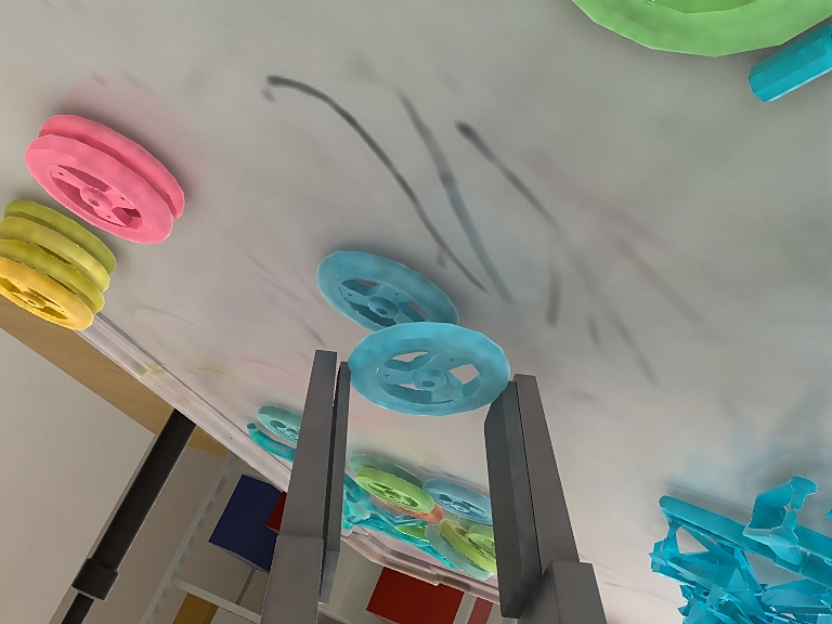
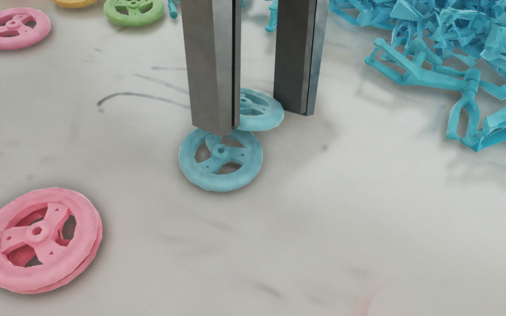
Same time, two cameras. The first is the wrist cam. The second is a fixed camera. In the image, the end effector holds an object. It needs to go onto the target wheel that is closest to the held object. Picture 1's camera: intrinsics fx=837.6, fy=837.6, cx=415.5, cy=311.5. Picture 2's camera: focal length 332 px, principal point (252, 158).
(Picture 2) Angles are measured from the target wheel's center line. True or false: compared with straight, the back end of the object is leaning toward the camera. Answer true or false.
false
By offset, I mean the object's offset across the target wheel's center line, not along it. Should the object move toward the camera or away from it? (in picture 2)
toward
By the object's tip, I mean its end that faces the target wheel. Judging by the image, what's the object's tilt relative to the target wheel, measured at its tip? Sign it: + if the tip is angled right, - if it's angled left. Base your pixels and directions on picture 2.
-7.7°
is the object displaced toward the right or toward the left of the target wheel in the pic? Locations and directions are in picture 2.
toward the right
